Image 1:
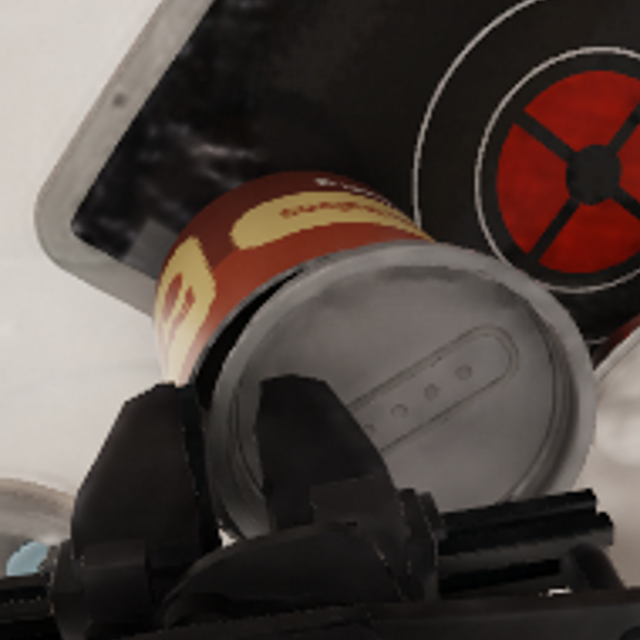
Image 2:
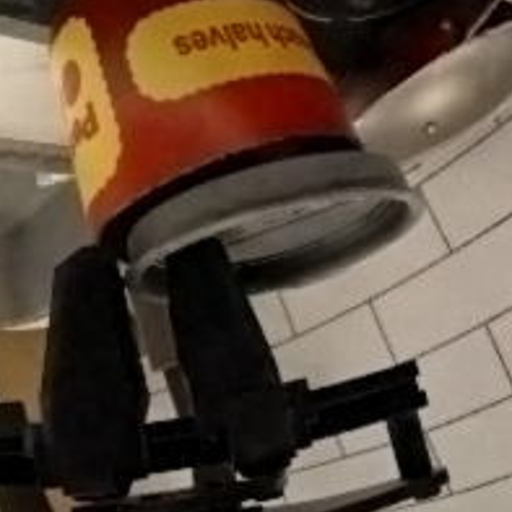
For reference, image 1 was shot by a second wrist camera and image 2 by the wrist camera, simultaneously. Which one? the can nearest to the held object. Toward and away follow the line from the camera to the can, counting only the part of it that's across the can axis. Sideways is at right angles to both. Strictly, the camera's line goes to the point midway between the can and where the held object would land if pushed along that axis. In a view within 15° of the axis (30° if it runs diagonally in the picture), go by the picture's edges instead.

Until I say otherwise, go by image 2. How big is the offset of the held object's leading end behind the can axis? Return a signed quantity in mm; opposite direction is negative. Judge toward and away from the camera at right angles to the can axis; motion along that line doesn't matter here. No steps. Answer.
-3.0

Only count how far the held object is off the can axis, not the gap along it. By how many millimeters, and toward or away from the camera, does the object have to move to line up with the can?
3.0 mm away from the camera.

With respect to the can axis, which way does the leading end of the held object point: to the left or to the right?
right

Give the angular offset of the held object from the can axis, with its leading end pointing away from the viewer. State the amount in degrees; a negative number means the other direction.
2

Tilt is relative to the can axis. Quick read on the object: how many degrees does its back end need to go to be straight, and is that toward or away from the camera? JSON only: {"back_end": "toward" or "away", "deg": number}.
{"back_end": "away", "deg": 2}
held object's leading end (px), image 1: (397, 407)
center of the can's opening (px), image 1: (360, 420)
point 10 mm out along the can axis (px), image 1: (376, 448)
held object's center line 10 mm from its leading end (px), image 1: (408, 435)
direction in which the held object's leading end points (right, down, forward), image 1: [-0.17, -0.46, 0.87]
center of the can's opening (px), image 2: (234, 209)
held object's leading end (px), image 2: (267, 216)
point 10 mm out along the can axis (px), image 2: (249, 248)
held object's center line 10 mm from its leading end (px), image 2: (278, 258)
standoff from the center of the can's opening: 5.4 mm
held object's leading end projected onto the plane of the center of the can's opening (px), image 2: (259, 194)
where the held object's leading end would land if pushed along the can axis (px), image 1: (388, 393)
